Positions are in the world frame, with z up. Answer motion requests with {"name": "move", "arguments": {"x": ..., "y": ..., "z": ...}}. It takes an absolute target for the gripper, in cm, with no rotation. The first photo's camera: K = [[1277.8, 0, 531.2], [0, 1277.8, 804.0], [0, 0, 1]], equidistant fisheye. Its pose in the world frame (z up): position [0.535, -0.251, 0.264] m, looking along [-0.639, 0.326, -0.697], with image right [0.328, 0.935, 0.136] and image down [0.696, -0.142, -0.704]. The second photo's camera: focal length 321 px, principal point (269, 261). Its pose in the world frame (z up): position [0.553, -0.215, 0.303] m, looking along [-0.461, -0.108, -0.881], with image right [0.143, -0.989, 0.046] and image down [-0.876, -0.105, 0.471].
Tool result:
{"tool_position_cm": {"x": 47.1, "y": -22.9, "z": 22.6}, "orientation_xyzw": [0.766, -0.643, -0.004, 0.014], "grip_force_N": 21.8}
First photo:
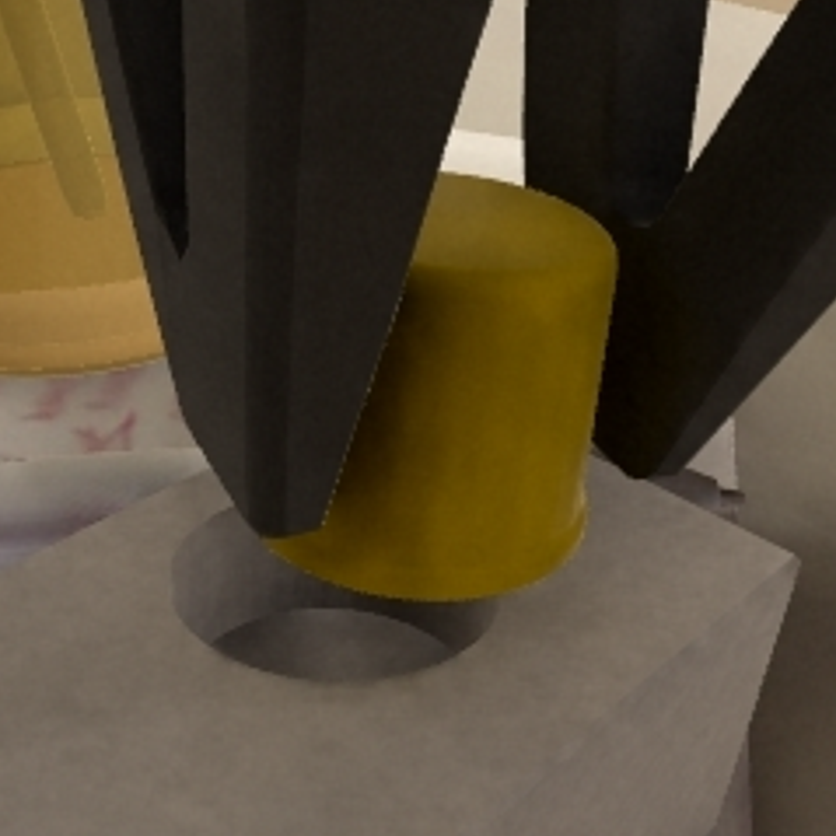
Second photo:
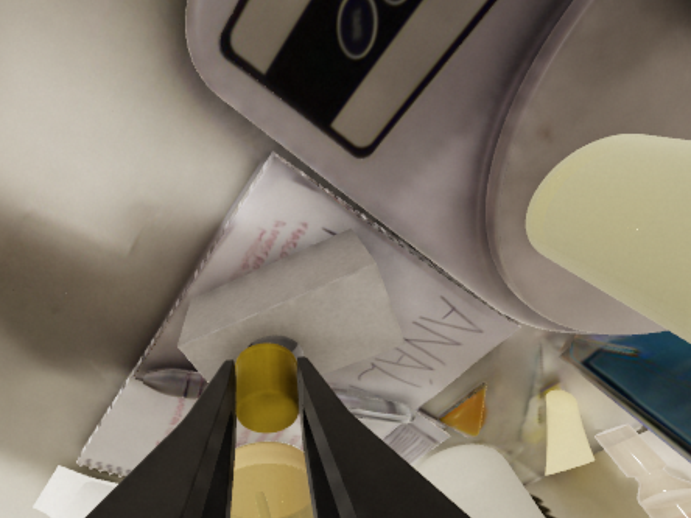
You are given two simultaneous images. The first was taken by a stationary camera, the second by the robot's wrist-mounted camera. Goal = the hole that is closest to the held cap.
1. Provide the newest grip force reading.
21.8 N
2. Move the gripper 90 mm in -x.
{"name": "move", "arguments": {"x": 38.1, "y": -22.9, "z": 22.6}}
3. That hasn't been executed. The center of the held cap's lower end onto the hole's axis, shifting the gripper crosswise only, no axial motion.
{"name": "move", "arguments": {"x": 46.7, "y": -23.3, "z": 22.6}}
